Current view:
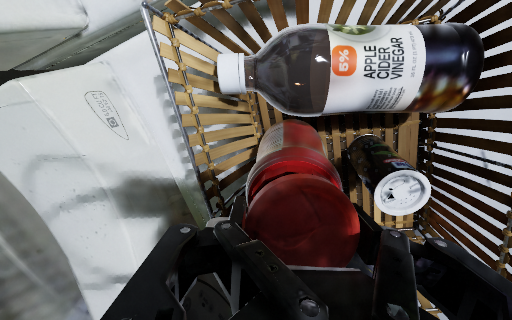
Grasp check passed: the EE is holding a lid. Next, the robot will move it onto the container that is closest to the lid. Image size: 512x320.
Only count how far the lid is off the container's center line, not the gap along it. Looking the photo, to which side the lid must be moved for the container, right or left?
Left
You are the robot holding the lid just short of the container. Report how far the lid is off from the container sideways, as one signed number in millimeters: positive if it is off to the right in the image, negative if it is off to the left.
+2.9 mm
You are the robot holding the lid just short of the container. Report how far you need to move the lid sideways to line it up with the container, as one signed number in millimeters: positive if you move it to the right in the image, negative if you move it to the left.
-2.9 mm
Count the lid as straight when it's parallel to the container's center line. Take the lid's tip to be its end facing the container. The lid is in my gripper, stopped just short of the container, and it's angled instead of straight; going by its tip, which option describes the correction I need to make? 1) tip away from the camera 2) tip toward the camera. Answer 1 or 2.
2
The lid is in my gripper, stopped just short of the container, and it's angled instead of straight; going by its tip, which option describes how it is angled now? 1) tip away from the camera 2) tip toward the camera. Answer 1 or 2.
1
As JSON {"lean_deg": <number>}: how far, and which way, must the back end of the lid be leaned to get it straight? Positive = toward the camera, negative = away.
{"lean_deg": -13}
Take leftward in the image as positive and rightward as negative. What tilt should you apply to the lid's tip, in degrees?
-8°
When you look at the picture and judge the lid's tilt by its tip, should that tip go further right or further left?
The tip should go further right.
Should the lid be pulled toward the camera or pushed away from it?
pulled
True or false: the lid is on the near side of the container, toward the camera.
False
